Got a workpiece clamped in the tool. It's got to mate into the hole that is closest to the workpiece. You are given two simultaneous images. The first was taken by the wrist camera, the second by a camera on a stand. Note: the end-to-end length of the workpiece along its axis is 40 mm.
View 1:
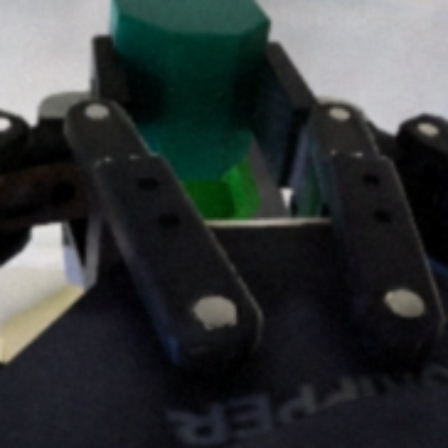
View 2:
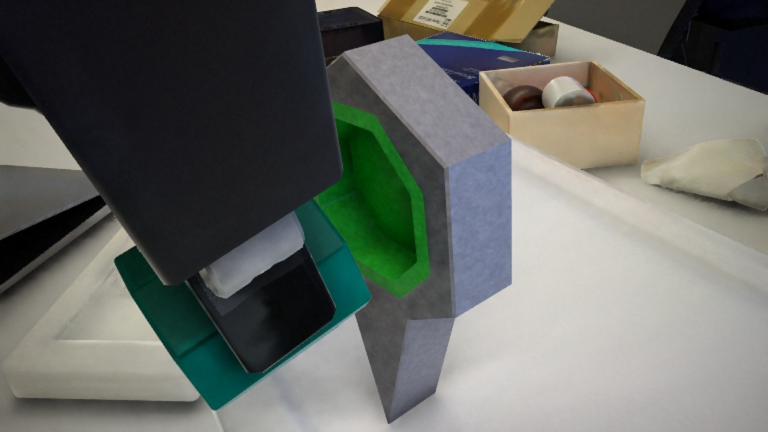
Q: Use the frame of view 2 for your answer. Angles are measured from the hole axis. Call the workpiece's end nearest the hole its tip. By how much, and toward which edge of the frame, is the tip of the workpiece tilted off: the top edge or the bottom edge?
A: 9.6° toward the top edge
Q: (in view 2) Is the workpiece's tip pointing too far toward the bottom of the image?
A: No
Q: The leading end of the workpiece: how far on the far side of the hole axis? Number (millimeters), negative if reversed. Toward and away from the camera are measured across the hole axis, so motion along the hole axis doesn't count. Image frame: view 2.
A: 3.4
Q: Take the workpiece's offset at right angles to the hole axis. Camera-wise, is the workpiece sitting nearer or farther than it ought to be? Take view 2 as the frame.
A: farther
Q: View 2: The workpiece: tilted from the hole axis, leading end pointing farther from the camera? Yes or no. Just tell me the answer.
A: No
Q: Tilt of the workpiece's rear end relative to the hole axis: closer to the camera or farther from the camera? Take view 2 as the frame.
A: Farther
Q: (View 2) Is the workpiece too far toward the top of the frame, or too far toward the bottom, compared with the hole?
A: Too far toward the bottom
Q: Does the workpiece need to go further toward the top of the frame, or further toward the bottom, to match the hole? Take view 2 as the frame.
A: Further toward the top
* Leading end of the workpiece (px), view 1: (174, 142)
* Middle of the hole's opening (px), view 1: (171, 184)
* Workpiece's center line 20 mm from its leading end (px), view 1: (182, 76)
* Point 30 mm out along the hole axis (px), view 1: (178, 107)
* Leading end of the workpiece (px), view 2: (319, 237)
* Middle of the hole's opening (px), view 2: (360, 202)
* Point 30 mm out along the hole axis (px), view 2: (248, 250)
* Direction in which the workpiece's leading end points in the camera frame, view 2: [0.78, -0.54, 0.32]
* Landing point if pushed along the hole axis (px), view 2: (360, 218)
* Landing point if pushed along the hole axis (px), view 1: (172, 170)
